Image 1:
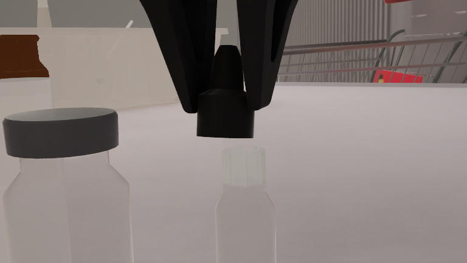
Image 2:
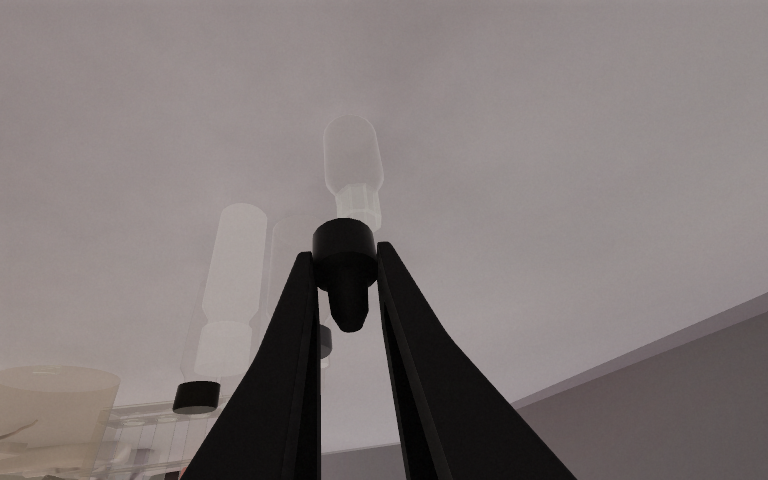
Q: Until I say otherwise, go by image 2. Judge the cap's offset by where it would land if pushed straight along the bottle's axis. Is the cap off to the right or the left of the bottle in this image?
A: The left
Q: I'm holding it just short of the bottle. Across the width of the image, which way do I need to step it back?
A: To the right.
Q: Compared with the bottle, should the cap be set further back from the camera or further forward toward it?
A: Further forward
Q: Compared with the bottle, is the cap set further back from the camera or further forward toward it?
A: Further back
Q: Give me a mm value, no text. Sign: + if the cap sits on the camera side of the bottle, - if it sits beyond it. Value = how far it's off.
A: -2.0
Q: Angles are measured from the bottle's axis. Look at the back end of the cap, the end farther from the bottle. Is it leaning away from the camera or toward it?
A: Toward it
